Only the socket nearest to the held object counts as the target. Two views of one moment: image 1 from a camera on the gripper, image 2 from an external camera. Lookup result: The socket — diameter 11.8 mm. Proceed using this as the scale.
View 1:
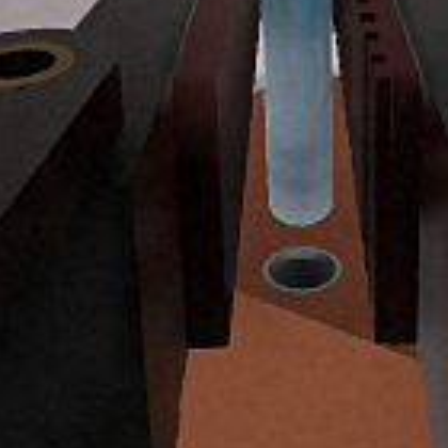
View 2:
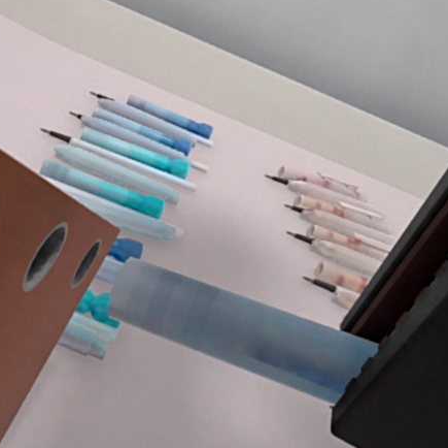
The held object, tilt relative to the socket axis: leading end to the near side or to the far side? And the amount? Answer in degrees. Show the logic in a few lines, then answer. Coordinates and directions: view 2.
If it were straight, the held object would be seen about 83° from end-on
It's seen about 76° from end-on
Its rear end leans 83 - 76 = 7° to the near side, so its leading end points to the far side
=> 7° to the far side
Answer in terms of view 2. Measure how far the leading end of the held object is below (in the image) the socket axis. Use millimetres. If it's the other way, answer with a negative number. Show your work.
Leading end at (121, 287), socket at (46, 256)
Gap along the axis ≈ 14.0 mm
Pushed straight in, it lands at (50, 245)
Its miss has a component of 11.9 px toward the top of the picture
Scale that way ≈ 5.94 px/mm
Offset = 11.9 / 5.94 = 2.0 mm
=> -2.0
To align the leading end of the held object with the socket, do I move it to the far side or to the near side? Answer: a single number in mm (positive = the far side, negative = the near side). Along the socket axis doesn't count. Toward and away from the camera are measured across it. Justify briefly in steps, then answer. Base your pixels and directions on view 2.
View 2: leading end at (121, 287), socket at (46, 256)
View 1: leading end at (300, 202), socket at (302, 268)
Let g be the gap along the axis, d the offset away from view 2's camera, and s the offset downward in view 2
s ≈ -2.0 mm
In view 2 it looks 13.1 mm out along the axis: 0.97 g + 0.26 d = 13.1
In view 1 it looks 0.0 mm across the axis (right is positive): -0.79 d + 0.62 s = 0.0
Solving: g = 13.9 mm, d = -1.6 mm
=> 1.6
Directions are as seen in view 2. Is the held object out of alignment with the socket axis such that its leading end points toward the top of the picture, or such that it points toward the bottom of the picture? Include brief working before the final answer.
Leading end at (121, 287)
30 mm back along its center line: (303, 354)
If it were straight, that would be at (286, 383)
The difference has a component of 32.5 px toward the top of the picture
At about 6.54 px/mm, that's 32.5 / 6.54 = 5.0 mm
Its rear end leans asin(5.0 / 30) = 10° that way, so its leading end points toward the bottom of the picture
=> down
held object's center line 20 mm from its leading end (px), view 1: (298, 104)
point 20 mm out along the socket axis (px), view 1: (299, 162)
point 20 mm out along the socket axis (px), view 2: (147, 316)
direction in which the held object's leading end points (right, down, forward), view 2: [-0.91, -0.31, 0.26]
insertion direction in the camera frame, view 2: [-0.86, -0.49, 0.14]
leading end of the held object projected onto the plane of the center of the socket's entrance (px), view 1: (302, 277)
